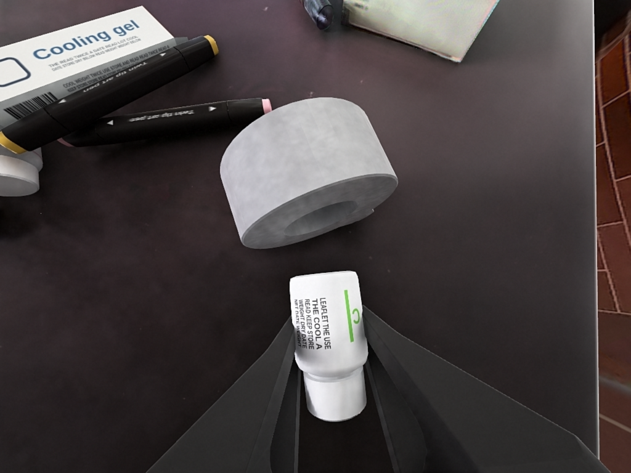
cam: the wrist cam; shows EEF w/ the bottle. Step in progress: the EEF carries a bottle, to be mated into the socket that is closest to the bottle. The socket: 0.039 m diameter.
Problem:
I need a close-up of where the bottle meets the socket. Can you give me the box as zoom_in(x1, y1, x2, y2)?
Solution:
zoom_in(210, 123, 560, 473)
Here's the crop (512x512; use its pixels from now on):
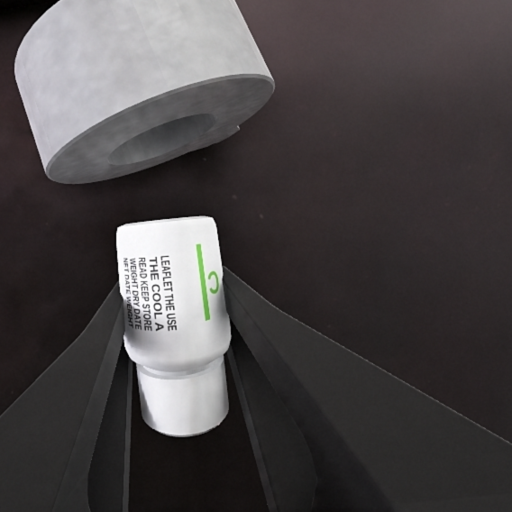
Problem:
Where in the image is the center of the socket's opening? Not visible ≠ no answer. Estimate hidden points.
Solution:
(162, 141)
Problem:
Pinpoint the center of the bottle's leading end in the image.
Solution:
(164, 220)
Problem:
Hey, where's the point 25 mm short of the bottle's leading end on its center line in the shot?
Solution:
(173, 299)
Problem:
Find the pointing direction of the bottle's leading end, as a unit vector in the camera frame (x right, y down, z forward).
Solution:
[-0.10, -0.97, 0.20]
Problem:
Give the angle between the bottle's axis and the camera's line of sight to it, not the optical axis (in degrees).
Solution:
89
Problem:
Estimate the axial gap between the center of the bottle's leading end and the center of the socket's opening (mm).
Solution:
24.5
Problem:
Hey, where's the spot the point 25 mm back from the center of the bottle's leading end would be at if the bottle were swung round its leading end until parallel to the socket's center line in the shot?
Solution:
(193, 294)
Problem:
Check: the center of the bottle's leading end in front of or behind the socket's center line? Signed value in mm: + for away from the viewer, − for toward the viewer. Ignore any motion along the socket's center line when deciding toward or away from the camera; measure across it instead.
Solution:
3.8
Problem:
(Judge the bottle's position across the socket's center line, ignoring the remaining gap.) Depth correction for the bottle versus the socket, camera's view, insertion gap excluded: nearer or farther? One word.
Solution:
nearer
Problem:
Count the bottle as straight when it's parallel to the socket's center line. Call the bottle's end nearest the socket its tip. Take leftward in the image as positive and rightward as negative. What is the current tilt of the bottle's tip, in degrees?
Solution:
-15°
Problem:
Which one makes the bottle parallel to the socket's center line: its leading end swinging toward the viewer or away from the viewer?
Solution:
Toward
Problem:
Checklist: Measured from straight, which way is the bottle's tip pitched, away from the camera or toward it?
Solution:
The tip is pitched 2° away from the camera.
